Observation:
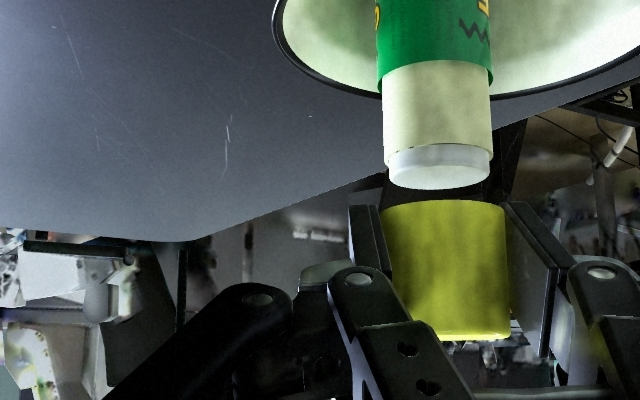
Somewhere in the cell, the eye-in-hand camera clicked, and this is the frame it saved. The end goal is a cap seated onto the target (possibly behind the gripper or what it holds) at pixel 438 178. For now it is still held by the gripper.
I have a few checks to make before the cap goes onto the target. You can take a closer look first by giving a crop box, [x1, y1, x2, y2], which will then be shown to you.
[290, 130, 530, 370]
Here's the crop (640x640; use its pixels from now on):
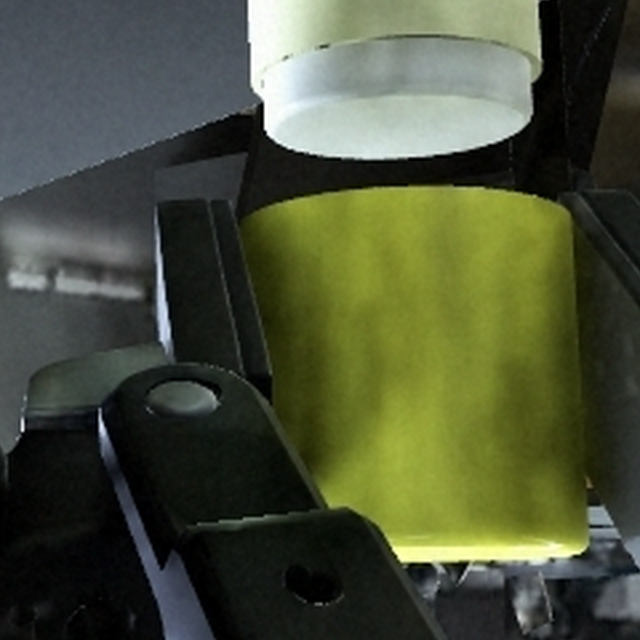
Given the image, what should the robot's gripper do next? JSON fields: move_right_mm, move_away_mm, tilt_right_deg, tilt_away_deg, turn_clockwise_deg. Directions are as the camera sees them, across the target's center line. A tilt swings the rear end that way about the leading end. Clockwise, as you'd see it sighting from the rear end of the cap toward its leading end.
{"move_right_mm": 0.0, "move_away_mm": 1.4, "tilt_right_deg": 0, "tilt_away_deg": 1, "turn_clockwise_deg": 0}
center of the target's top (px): (397, 129)
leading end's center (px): (401, 224)
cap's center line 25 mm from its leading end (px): (412, 500)
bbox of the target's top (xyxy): [266, 93, 533, 162]
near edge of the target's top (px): (395, 93)
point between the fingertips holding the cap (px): (387, 291)
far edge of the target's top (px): (398, 161)
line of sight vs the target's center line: 75.2°
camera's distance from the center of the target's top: 17.2 cm
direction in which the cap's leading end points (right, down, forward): [0.00, -0.97, 0.24]
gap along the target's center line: 9.4 mm
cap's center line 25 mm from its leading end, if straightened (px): (413, 500)
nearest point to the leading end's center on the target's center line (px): (401, 228)
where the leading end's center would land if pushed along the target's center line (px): (397, 126)
